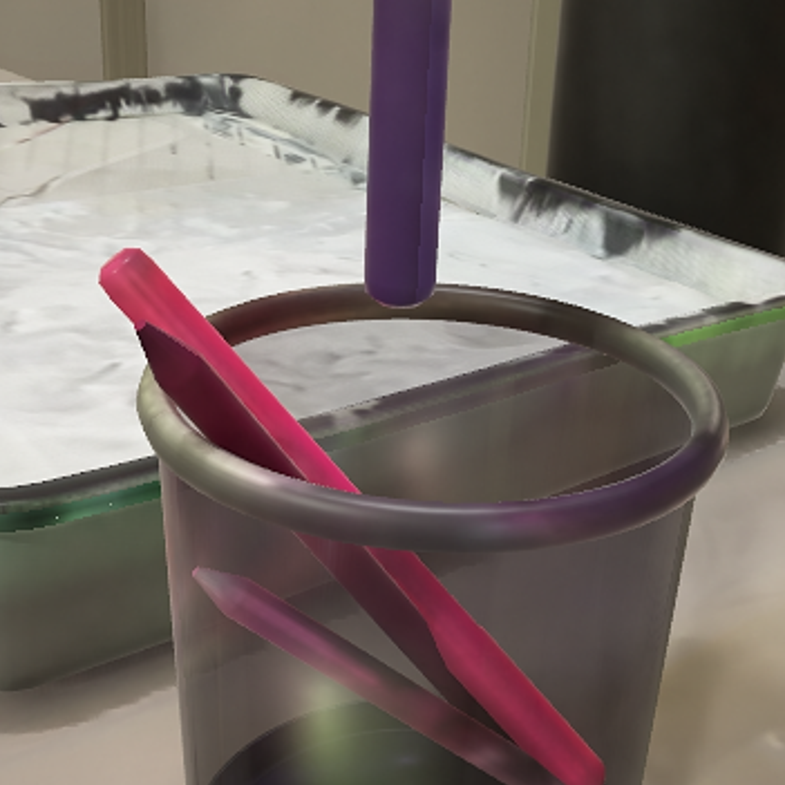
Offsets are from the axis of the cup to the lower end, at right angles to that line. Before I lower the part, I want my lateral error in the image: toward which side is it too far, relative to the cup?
The left.
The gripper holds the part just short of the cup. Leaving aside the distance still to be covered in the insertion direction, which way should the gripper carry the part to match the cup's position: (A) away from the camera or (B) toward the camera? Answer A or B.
B
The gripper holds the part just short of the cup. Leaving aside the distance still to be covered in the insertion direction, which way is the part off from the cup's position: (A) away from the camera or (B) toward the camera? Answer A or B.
A
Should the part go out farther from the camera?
No
